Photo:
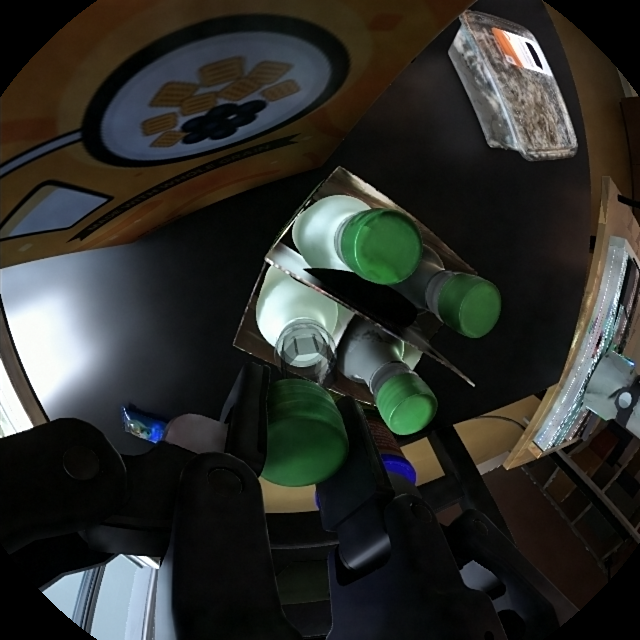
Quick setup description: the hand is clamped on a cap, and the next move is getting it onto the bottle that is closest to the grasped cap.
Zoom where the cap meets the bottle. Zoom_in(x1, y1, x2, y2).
zoom_in(180, 330, 370, 520)
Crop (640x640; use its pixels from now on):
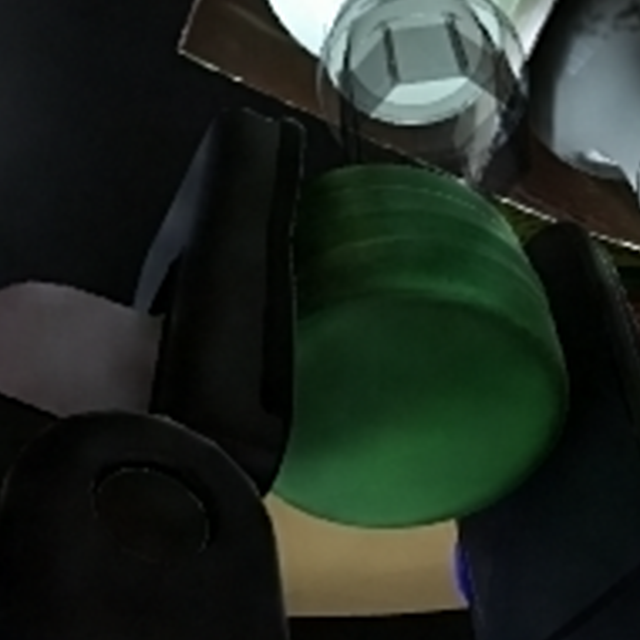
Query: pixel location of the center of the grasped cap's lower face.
[376, 286]
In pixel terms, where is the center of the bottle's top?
[438, 151]
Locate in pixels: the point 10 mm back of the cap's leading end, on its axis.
[390, 361]
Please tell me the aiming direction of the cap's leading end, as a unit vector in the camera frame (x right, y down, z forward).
[-0.19, -0.27, 0.94]
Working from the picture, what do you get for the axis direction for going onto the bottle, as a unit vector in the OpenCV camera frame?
[-0.15, -0.34, 0.93]
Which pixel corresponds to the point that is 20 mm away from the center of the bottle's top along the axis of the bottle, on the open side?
[465, 269]
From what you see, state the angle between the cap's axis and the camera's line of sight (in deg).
36
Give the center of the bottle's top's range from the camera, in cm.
9.6 cm
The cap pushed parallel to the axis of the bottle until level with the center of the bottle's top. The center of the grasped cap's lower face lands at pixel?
[364, 158]
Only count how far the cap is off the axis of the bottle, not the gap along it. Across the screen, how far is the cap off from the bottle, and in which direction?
7.8 mm to the left
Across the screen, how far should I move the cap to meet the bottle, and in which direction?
7.8 mm to the right
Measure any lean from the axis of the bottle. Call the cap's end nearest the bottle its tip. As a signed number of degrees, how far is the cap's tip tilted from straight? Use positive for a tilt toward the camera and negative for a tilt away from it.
-4°
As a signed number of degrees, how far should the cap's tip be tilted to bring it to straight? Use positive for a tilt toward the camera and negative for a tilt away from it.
+4°
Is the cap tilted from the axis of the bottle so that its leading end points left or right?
left
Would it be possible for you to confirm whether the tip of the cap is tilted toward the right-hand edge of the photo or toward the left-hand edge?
It is tilted toward the left-hand edge.
